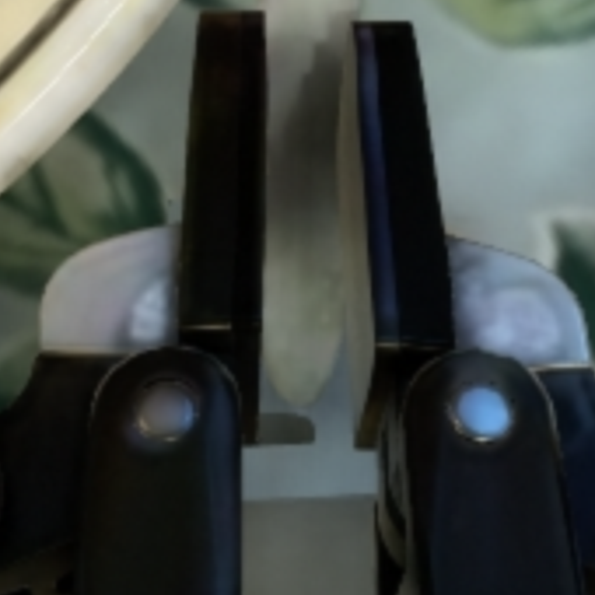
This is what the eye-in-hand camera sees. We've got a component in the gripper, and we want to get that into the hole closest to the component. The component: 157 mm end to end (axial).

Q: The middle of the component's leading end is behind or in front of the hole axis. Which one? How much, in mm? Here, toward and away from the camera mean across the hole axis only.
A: 2.5 mm behind

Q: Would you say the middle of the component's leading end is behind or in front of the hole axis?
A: behind

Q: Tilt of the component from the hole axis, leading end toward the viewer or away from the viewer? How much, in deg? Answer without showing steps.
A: 9° toward

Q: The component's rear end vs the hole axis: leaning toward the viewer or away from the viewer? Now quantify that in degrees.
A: 9° away

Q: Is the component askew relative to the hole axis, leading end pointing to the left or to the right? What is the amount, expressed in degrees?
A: 5° left

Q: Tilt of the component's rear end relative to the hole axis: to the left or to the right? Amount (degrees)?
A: 5° right

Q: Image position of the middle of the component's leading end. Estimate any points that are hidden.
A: (302, 405)

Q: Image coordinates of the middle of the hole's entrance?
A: (253, 429)

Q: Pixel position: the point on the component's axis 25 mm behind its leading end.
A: (302, 237)

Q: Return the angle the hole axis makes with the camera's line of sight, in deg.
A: 38

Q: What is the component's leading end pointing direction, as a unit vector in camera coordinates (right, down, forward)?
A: [0.02, 0.92, 0.38]

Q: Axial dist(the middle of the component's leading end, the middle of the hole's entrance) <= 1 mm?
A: yes

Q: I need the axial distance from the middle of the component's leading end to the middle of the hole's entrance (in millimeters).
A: 0.3

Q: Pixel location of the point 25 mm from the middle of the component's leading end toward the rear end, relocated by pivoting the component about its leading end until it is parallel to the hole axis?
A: (288, 261)

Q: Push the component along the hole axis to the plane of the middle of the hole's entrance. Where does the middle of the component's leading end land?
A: (302, 407)

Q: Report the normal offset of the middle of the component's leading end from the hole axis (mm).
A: 6.8
